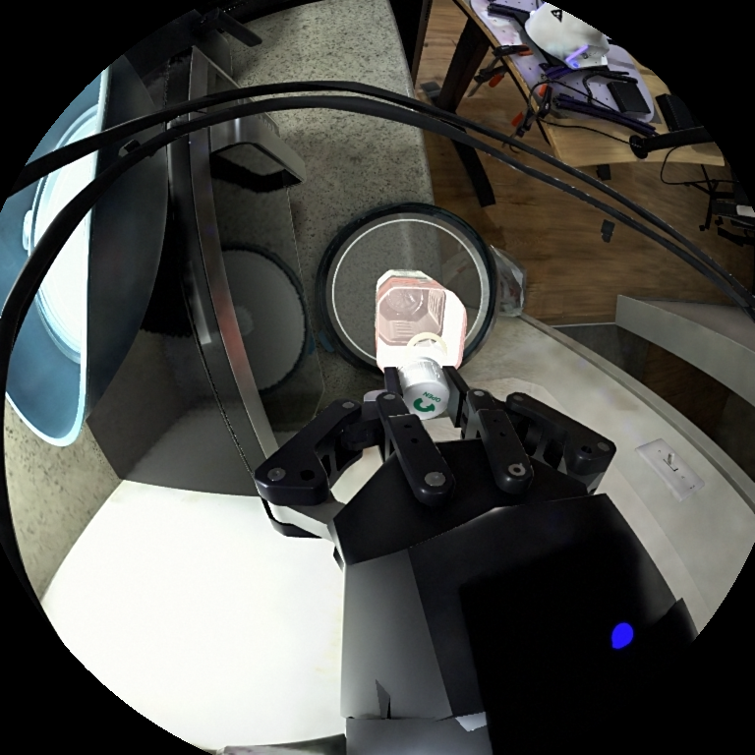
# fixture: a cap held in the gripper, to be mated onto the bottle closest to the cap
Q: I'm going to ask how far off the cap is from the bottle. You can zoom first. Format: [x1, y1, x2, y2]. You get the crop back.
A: [350, 290, 480, 420]
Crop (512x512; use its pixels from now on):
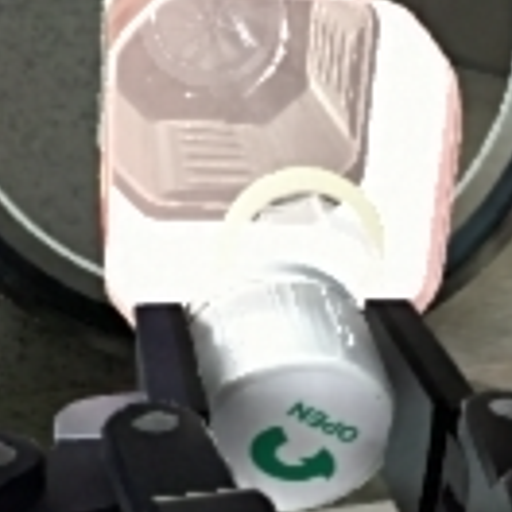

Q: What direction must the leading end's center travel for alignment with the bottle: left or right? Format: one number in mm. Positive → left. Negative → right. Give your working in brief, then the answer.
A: Leading end at (266, 342), bottle at (321, 299)
Gap along the axis ≈ 15.0 mm
Pushed straight on, it lands at (256, 304)
Its miss has a component of 63.0 px left
Scale that way ≈ 5.93 px/mm
Offset = 63.0 / 5.93 = 10.6 mm
Answer: -10.6

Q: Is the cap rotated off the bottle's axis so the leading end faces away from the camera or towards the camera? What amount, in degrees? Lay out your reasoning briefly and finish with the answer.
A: If it were straight, the cap would be seen about 26° from end-on
It's seen about 39° from end-on
Its back end leans 39 - 26 = 13° away from the camera, so its leading end points towards the camera
Answer: 13° towards

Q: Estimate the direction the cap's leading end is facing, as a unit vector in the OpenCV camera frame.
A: [-0.04, -0.61, 0.79]

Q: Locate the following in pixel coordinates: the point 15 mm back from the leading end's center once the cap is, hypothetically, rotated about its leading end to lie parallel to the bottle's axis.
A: (276, 386)

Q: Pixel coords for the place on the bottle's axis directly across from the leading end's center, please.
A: (335, 336)

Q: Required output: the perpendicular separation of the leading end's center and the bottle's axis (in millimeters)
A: 11.0
